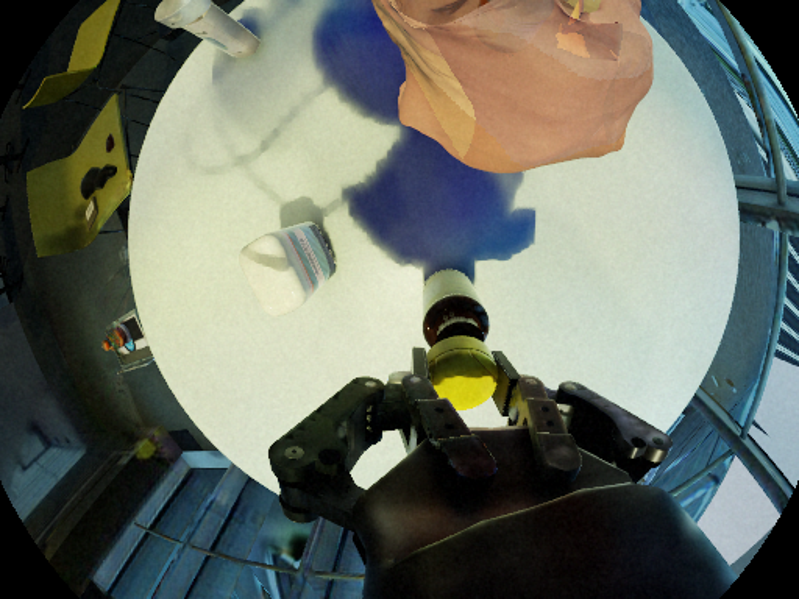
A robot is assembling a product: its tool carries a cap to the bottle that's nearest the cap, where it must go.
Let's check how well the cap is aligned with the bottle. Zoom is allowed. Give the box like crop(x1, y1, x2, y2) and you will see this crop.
crop(370, 290, 530, 450)
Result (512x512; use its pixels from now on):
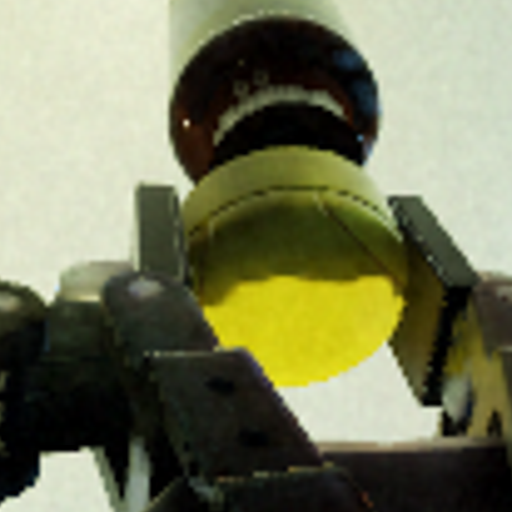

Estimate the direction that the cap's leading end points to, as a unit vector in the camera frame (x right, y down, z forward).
[0.05, -0.44, 0.90]

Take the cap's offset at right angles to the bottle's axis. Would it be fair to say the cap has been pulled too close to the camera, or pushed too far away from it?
pulled

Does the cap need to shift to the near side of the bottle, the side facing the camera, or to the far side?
far

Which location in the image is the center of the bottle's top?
(287, 174)

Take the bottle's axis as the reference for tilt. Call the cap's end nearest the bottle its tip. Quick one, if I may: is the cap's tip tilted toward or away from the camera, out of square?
Toward

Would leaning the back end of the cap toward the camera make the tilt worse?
No

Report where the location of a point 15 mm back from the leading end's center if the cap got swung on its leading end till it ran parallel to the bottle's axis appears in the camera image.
(289, 292)

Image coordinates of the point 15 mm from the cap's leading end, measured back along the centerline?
(291, 300)

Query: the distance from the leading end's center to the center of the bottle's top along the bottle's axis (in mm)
30.6 mm

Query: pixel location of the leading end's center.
(281, 242)

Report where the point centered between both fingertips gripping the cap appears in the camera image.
(273, 240)

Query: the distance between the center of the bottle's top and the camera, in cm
19.8 cm

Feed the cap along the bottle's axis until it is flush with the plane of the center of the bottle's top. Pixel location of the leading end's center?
(265, 161)
